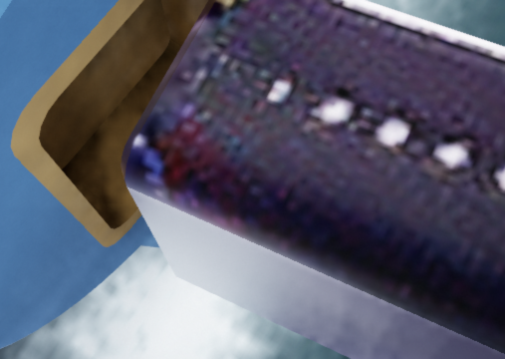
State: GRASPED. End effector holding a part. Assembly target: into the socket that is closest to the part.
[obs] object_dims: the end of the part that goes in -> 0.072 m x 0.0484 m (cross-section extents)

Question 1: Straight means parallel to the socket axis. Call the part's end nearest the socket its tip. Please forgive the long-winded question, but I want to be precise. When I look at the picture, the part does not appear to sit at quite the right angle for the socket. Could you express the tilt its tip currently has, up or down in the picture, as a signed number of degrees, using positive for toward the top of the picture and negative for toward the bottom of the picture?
-13°
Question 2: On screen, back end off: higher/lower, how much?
Higher, 13°
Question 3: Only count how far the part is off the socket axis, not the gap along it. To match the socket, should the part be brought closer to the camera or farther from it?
Closer
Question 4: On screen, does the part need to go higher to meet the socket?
Yes
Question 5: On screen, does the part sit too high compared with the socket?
No
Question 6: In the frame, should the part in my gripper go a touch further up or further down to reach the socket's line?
up
